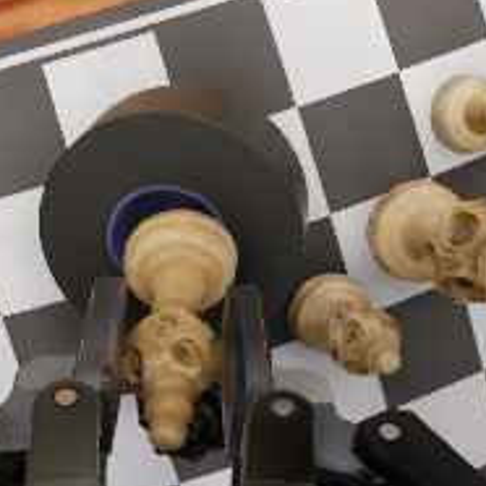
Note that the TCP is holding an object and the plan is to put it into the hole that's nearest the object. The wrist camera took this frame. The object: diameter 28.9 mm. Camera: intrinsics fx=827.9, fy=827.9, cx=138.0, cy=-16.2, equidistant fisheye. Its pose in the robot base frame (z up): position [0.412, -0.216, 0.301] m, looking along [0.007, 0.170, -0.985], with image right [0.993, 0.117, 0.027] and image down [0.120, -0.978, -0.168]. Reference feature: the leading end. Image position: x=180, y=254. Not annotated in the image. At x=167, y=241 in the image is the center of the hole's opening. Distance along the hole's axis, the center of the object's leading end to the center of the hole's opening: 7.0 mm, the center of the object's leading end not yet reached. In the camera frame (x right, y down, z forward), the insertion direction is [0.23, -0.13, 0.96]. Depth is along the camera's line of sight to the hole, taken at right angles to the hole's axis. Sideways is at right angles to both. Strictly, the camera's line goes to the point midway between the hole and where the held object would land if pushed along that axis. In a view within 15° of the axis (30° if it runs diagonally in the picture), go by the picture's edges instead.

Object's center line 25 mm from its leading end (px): x=177, y=312
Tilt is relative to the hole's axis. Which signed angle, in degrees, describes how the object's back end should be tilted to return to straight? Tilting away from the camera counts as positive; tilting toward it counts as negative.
-4°
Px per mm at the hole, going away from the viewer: 3.3
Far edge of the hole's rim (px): x=146, y=286
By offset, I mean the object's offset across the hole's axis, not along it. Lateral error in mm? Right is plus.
4.7 mm
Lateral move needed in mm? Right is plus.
-4.7 mm
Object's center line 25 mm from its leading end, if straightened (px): x=160, y=299
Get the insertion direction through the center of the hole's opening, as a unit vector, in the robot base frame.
[0.22, 0.32, -0.92]
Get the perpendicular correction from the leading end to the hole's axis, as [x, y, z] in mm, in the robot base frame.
[-4.9, -0.4, -1.3]
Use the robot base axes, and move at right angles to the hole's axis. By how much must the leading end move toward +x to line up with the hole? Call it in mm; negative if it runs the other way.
-4.9
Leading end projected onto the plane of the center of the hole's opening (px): x=185, y=242
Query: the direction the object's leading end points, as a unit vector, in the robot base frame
[0.05, 0.43, -0.90]
